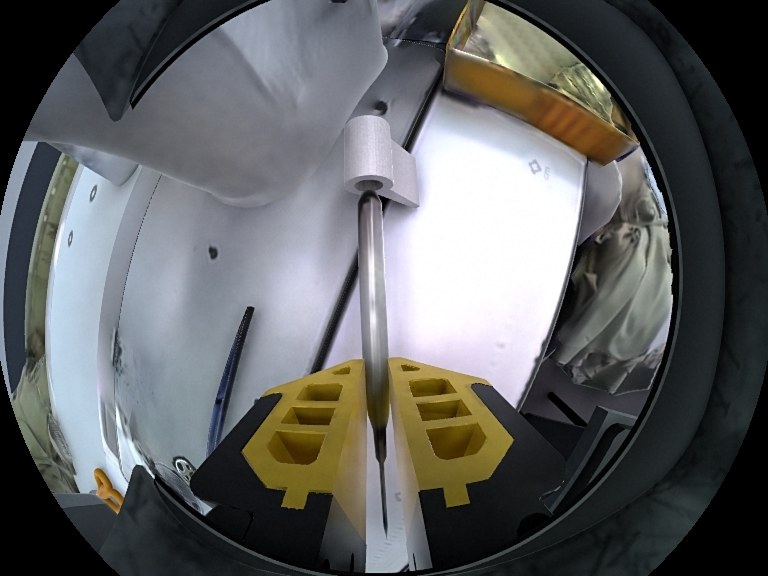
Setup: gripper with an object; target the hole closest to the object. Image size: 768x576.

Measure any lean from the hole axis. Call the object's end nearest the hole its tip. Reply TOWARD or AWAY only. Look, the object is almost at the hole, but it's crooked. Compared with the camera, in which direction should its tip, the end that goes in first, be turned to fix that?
TOWARD
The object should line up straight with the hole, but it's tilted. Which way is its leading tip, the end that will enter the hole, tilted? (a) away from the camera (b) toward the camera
a
